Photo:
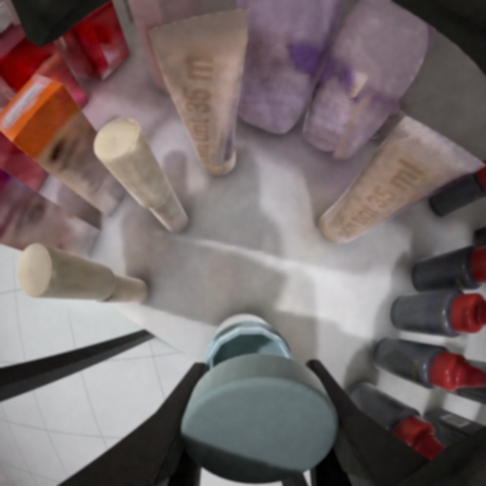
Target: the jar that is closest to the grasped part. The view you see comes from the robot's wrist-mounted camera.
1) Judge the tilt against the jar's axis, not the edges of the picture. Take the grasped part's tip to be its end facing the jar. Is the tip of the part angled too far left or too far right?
Too far right

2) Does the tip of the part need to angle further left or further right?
Further left

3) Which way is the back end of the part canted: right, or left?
It's canted left.

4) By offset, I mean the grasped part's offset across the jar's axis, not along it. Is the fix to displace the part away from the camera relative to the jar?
No

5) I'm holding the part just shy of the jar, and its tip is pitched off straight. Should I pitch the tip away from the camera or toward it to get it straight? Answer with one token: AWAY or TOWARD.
AWAY

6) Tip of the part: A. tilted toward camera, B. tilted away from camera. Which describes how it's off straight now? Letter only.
A
